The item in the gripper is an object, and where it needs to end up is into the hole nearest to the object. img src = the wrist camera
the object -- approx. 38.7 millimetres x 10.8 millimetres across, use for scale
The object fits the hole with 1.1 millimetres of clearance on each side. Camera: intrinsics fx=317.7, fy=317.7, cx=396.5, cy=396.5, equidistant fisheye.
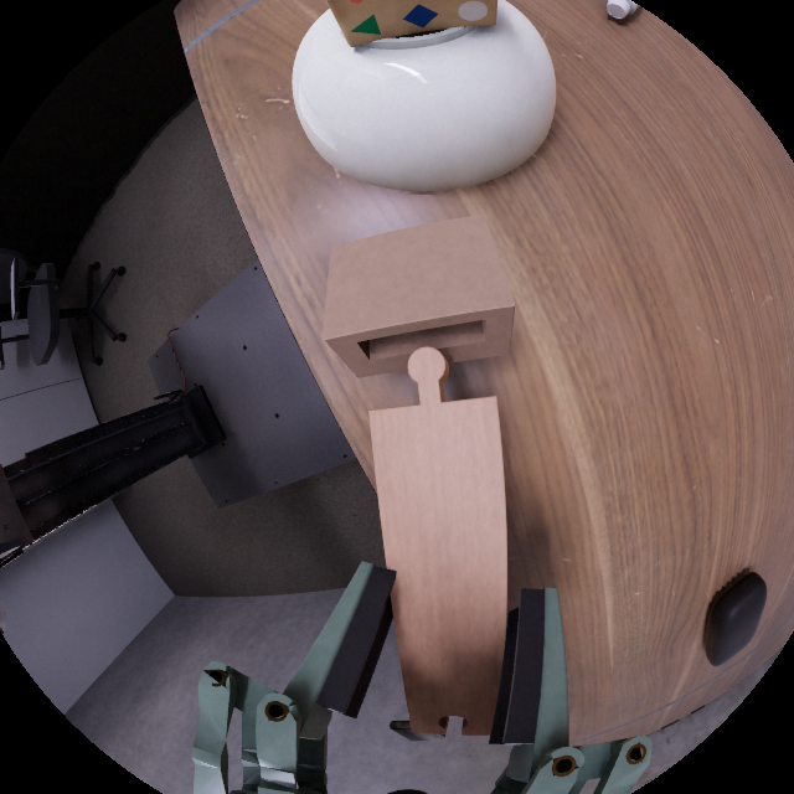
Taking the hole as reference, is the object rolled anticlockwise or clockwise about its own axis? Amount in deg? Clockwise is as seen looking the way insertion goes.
2 degrees anticlockwise
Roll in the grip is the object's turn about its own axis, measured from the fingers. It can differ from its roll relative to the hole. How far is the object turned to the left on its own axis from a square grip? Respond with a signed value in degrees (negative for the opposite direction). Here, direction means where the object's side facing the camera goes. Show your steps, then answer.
Across its leading end, its midline runs from (415,351) to (439,348)
Square in the fingers, that would run from (415,351) to (439,348)
So it's rolled about 0°
Final answer: 0
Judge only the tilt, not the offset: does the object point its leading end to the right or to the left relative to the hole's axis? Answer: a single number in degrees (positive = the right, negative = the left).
-1
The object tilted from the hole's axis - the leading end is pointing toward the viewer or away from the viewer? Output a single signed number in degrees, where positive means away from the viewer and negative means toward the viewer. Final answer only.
-18
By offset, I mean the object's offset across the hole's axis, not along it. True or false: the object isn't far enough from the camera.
True
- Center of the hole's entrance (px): (423,341)
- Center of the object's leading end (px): (427,350)
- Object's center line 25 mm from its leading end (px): (436,429)
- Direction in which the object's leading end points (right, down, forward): [-0.10, -0.99, 0.07]
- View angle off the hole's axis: 58 degrees
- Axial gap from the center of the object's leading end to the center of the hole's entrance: 4.3 mm
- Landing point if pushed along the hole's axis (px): (425,338)
